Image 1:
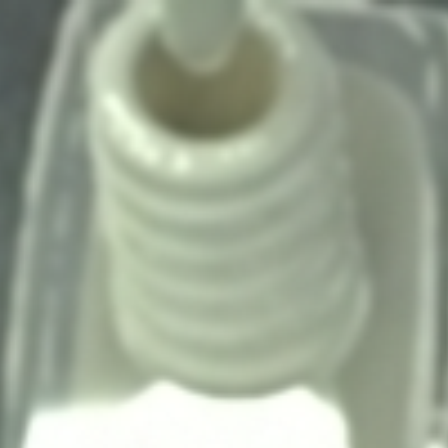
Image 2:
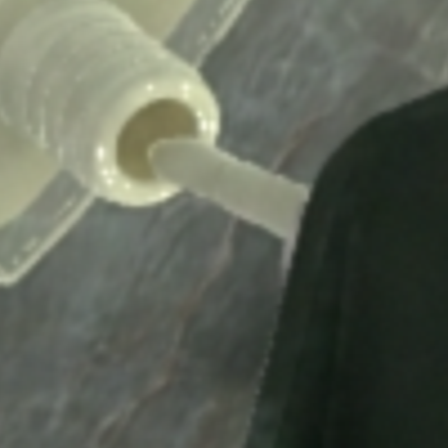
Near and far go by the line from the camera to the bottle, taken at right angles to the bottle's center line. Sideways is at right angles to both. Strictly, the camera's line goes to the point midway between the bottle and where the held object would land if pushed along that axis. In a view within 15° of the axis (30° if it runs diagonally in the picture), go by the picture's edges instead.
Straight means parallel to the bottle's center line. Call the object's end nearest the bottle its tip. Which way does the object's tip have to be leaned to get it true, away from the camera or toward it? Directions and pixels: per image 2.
Toward
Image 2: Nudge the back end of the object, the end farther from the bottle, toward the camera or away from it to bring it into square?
Away from it
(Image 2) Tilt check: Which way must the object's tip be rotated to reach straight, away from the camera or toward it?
The tip must be rotated 5.5° toward the camera.
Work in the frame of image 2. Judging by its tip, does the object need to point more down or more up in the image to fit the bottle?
up
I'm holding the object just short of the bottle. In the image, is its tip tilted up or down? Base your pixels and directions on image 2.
Down
